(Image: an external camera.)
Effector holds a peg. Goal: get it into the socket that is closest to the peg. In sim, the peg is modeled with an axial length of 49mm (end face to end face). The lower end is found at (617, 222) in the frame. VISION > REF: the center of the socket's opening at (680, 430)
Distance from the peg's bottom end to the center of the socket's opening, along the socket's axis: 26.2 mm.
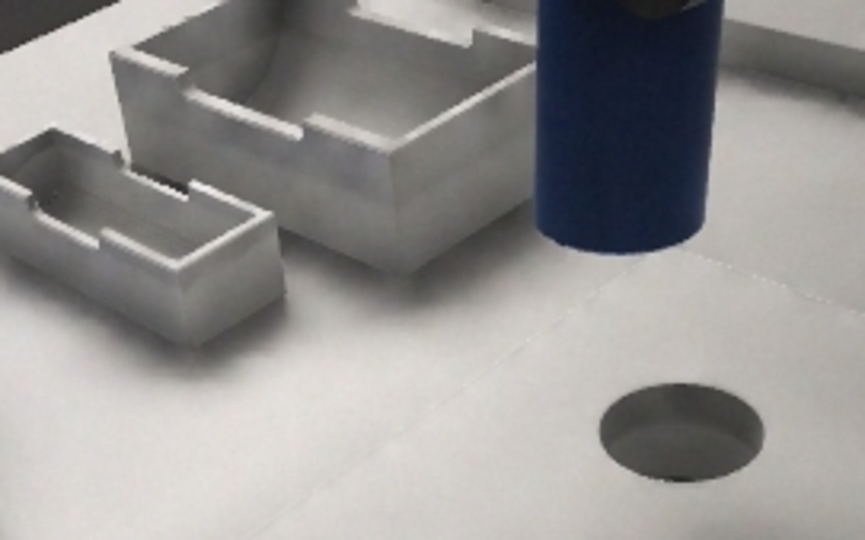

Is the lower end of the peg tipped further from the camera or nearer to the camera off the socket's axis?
nearer
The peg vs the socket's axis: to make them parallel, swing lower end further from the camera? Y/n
yes
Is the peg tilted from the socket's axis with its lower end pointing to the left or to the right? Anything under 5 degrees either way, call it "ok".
ok
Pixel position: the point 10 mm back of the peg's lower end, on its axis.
(623, 122)
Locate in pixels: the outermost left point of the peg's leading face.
(533, 221)
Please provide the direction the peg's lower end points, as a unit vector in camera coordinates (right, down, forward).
[0.08, 0.83, 0.56]
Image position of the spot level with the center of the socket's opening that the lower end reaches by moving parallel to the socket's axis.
(613, 435)
